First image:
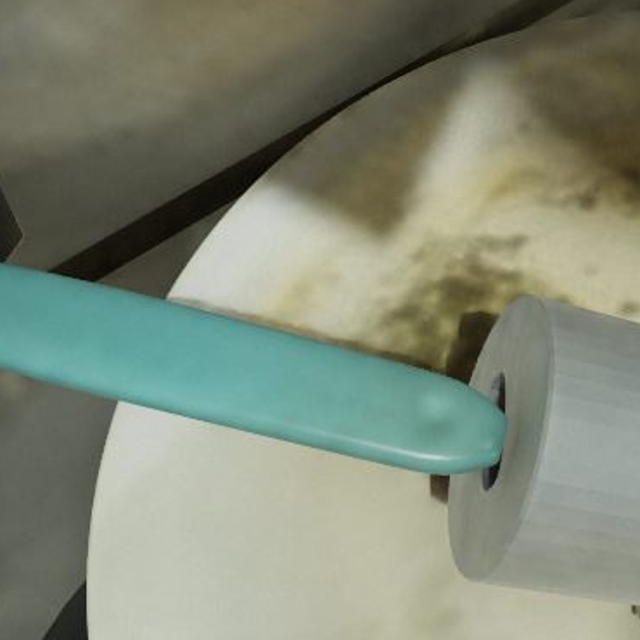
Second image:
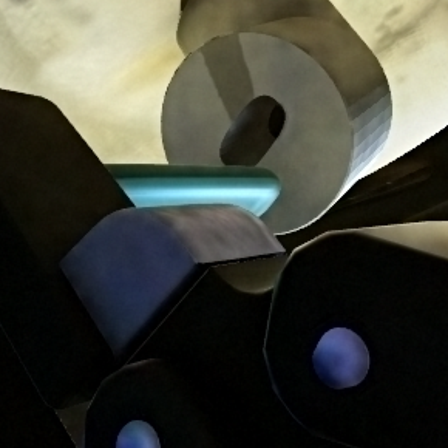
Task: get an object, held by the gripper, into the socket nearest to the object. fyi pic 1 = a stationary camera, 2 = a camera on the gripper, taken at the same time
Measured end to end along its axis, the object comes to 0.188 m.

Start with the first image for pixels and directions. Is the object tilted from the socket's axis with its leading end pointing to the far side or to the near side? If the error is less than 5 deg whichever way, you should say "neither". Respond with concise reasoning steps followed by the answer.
If it were straight, the object would be seen about 72° from end-on
It's seen about 87° from end-on
Its tail end leans 87 - 72 = 15° to the far side, so its leading end points to the near side
Answer: Near side
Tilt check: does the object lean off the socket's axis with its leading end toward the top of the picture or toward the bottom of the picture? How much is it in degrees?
Down, 3 deg
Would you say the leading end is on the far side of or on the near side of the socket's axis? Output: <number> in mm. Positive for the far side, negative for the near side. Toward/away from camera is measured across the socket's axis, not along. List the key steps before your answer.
The first image: leading end at (504, 441), socket at (493, 429)
The second image: leading end at (267, 196), socket at (251, 134)
Let g be the gap along the axis, d the offset away from the first image's camera, and s the offset downward in the first image
s ≈ 1.3 mm
In the first image it looks -1.8 mm out along the axis: 0.95 g + 0.3 d = -1.8
In the second image it looks 13.4 mm across the axis (down is positive): -0.99 d - 0.11 s = 13.4
Solving: g = 2.4 mm, d = -13.7 mm
Answer: -13.7
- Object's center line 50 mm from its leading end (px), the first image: (169, 355)
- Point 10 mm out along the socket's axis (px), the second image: (233, 145)
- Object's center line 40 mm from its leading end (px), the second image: (171, 202)
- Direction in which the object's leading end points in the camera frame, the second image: [0.44, 0.14, 0.89]
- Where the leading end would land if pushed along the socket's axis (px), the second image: (271, 193)
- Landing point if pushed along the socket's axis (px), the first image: (518, 443)
